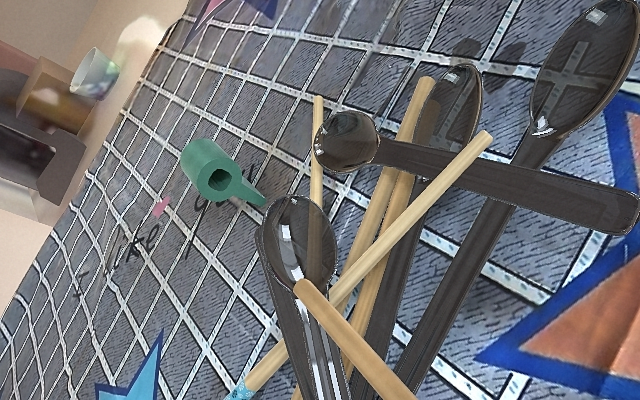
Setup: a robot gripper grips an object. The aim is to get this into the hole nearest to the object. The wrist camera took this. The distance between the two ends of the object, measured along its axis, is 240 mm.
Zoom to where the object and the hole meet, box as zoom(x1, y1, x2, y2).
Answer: zoom(110, 160, 340, 390)
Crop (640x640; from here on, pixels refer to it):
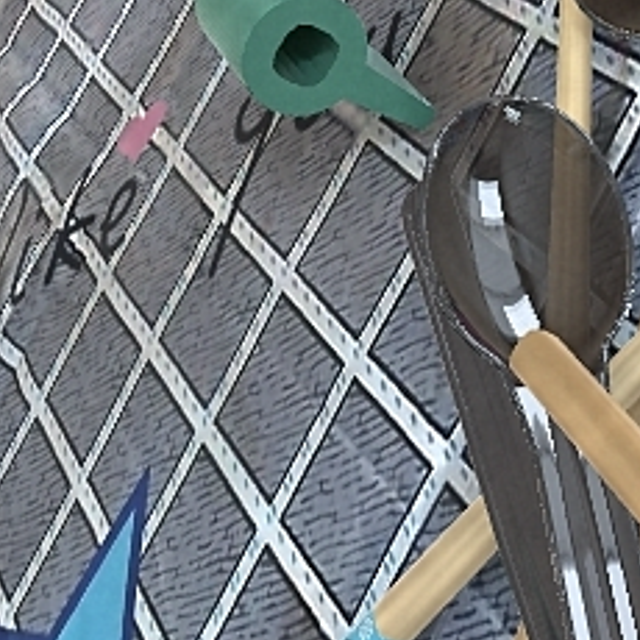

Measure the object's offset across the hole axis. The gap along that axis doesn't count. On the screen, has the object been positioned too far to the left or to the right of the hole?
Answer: It has been positioned too far to the left.

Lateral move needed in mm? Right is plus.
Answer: 5 mm

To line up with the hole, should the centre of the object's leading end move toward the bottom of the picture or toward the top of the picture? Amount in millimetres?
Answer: down, 2 mm

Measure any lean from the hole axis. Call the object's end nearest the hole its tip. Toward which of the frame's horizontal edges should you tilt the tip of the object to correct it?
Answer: Toward the top edge

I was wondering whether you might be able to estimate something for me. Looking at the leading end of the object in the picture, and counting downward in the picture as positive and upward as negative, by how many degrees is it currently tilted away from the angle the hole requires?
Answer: +4.2°
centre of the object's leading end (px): (532, 351)
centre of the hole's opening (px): (306, 56)
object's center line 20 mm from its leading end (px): (592, 419)
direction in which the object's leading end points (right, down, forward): [-0.43, -0.33, 0.84]
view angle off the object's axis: 37.3°
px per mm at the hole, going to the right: 4.7
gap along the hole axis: 121 mm
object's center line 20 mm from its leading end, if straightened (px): (597, 427)
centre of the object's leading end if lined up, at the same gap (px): (566, 354)
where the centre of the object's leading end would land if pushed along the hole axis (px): (280, 50)
